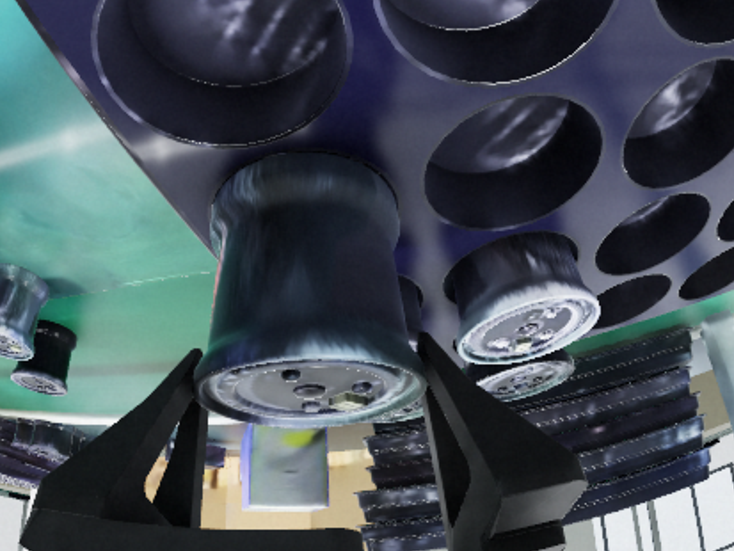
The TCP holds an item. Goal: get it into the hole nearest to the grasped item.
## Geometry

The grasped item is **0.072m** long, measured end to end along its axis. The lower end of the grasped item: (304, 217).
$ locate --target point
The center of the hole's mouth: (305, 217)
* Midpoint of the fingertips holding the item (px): (309, 354)
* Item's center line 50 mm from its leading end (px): (308, 336)
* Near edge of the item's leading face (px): (303, 150)
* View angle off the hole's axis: 51°
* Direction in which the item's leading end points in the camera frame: [-0.03, -0.77, 0.63]
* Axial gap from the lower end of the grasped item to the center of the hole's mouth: 2 mm
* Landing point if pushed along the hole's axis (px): (304, 212)
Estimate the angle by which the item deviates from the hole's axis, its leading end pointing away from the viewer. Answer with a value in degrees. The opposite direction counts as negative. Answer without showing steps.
0
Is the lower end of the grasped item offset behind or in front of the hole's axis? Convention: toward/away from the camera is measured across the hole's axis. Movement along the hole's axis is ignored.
In front
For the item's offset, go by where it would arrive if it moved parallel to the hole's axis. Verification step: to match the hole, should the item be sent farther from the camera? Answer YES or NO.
YES
